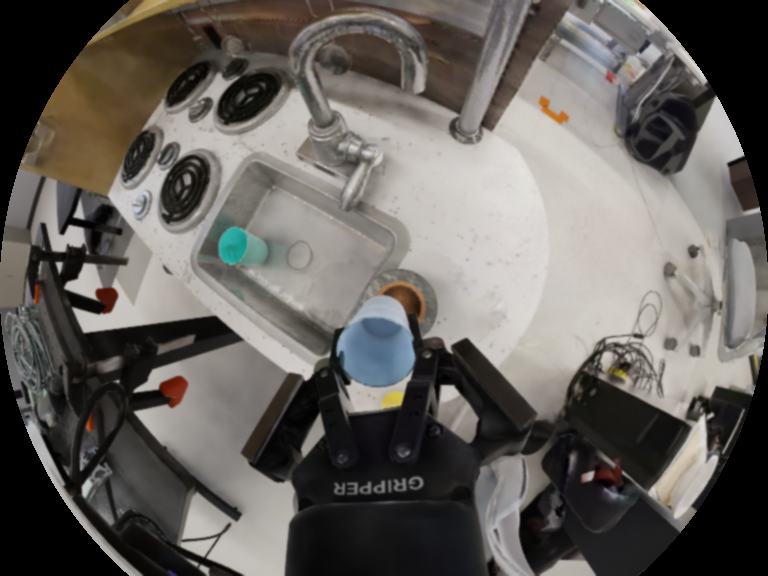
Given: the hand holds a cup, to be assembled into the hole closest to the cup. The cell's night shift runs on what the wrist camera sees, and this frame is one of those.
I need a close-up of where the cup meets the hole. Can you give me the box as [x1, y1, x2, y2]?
[300, 210, 450, 360]
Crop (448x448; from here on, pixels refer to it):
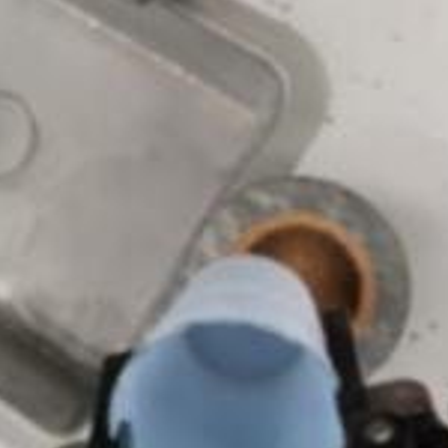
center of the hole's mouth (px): (297, 290)
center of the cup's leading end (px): (246, 319)
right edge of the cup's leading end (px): (315, 319)
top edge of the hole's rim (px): (297, 224)
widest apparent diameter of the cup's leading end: 137 px
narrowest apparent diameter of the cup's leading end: 127 px
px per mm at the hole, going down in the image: 3.2
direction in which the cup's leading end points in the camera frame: [0.05, -0.23, 0.97]
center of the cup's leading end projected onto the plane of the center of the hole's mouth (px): (251, 312)
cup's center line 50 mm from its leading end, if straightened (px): (233, 340)

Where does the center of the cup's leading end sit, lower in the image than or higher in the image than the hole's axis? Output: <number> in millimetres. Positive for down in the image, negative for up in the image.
6.6

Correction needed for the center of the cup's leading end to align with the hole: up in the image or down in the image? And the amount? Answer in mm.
up, 6.6 mm

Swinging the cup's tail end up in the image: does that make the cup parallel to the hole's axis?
yes

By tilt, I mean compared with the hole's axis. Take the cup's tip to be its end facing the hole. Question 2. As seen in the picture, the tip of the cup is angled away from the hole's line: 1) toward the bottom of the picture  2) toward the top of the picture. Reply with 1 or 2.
2
